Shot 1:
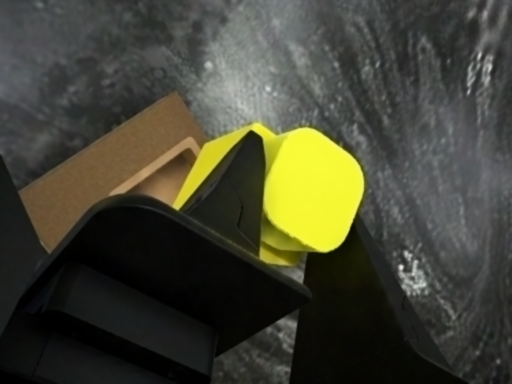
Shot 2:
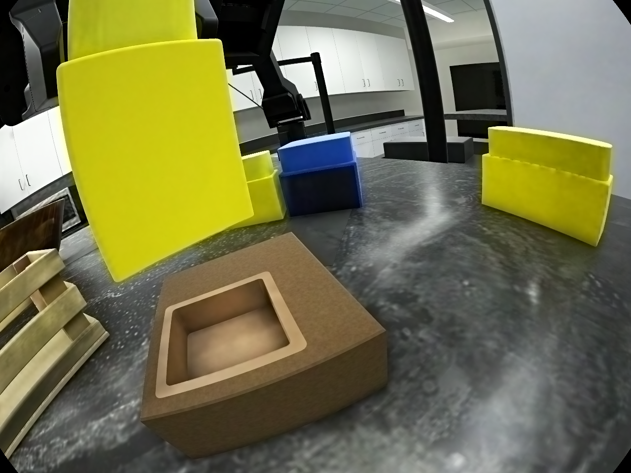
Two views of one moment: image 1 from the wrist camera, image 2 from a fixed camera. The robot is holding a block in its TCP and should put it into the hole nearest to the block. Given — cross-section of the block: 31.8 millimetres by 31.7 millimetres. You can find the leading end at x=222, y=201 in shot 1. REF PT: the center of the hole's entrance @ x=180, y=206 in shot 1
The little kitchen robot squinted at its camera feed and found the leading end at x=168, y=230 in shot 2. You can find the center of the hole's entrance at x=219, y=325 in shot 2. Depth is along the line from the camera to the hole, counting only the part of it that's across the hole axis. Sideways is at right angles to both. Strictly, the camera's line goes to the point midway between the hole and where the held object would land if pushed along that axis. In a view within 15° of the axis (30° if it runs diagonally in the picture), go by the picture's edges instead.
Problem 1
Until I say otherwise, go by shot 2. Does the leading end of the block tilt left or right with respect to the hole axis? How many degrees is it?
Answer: 3° left
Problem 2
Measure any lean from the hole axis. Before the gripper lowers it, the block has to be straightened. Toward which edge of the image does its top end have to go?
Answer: Left
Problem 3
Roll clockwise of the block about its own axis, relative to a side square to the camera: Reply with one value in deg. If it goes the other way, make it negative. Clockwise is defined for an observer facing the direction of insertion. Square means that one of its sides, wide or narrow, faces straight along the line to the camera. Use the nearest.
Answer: -11
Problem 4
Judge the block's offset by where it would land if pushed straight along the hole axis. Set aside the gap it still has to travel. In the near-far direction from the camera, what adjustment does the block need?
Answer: Move it farther from the camera.
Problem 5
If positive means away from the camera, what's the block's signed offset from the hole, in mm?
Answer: -3.7 mm
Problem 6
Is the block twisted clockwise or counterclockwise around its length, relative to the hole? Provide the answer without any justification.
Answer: counterclockwise
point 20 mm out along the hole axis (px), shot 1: x=199, y=206
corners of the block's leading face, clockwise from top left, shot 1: x=205, y=141, x=273, y=185, x=239, y=261, x=165, y=220
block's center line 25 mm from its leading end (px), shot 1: x=256, y=197
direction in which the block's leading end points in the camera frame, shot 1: [-0.48, 0.07, 0.87]
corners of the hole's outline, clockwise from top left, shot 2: x=172, y=310, x=262, y=277, x=292, y=343, x=165, y=386
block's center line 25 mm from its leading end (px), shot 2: x=139, y=126
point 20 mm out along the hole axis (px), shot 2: x=191, y=271
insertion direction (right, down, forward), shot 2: [0.20, 0.88, 0.42]
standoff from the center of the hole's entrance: 33.6 mm
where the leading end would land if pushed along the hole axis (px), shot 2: x=219, y=333
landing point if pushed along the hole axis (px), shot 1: x=188, y=201
